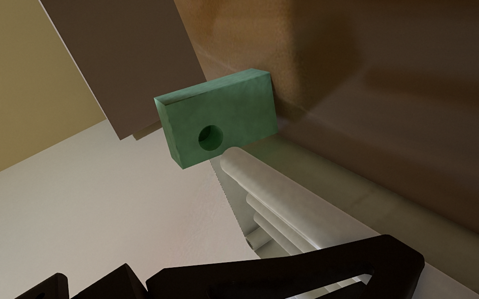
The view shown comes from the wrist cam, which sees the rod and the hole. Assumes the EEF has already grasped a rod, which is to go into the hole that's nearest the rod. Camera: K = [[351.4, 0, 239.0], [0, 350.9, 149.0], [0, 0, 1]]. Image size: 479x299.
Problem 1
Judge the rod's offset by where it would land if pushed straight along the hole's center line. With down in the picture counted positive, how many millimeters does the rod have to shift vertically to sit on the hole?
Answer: -5.3 mm
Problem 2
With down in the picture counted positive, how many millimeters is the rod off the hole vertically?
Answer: 5.3 mm
